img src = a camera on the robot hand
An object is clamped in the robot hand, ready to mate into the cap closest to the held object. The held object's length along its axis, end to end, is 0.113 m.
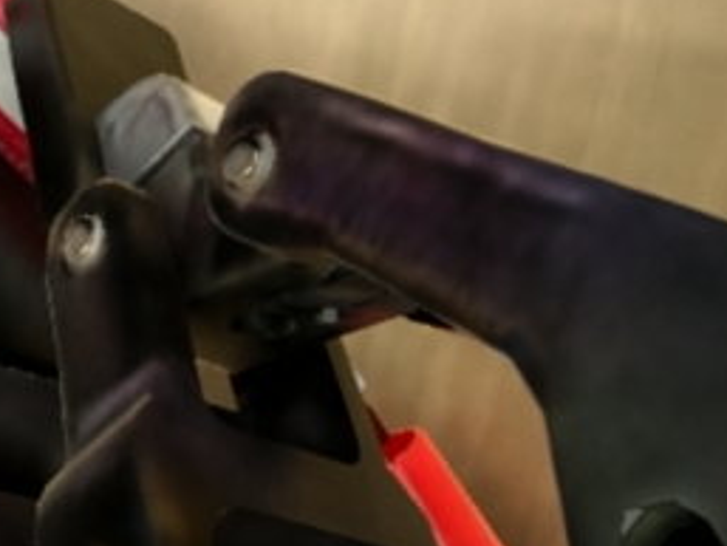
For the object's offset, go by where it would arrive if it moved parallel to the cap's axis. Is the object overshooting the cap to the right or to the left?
right

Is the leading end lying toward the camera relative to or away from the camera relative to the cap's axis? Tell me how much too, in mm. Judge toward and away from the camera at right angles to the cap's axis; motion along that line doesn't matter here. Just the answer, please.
1.7 mm away

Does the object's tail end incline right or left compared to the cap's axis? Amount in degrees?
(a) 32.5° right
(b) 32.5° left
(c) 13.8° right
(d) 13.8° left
d

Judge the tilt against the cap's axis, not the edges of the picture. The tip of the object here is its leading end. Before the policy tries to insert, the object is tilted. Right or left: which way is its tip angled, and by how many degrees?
Right, 13.8 degrees

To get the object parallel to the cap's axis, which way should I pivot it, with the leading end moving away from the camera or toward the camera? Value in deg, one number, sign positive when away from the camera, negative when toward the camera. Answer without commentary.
-8.1

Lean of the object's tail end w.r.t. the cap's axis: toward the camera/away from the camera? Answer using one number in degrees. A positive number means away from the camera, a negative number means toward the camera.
-8.1

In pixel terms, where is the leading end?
(382, 442)

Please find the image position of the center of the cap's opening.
(367, 463)

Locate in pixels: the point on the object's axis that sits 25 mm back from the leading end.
(238, 294)

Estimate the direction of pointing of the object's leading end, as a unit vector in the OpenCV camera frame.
[0.70, 0.72, 0.03]

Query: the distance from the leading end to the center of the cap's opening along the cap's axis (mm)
0.8

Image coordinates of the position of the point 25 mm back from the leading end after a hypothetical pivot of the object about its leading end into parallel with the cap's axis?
(276, 260)

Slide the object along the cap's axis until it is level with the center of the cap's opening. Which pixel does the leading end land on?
(386, 447)

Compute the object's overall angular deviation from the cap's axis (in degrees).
16.0
